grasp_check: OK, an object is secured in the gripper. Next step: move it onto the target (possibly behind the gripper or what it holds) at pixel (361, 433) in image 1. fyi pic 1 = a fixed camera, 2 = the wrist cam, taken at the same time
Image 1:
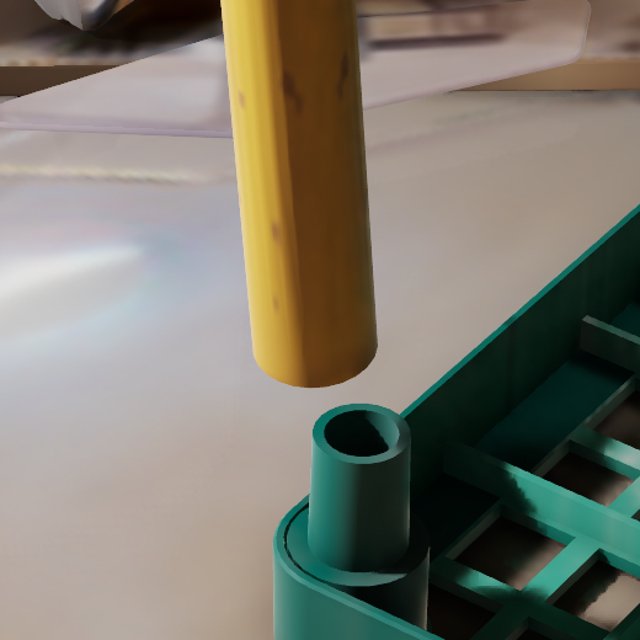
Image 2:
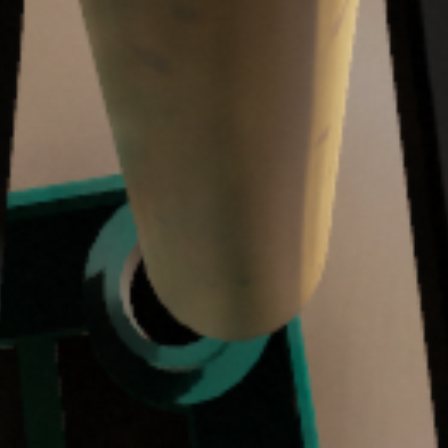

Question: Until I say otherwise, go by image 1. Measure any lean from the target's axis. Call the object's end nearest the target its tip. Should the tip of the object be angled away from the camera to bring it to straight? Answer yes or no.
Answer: no

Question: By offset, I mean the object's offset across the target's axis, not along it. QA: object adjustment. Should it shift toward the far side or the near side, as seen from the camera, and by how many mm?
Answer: Near side, 1.5 mm

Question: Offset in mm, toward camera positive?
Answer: -1.5 mm

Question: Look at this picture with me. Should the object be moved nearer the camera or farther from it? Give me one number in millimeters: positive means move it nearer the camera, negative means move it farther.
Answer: +1.5 mm

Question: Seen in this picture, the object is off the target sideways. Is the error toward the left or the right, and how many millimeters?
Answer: Toward the left, 7.6 mm

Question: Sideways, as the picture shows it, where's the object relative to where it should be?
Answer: Too far left

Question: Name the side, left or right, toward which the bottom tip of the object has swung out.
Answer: right

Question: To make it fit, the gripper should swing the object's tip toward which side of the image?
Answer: Left
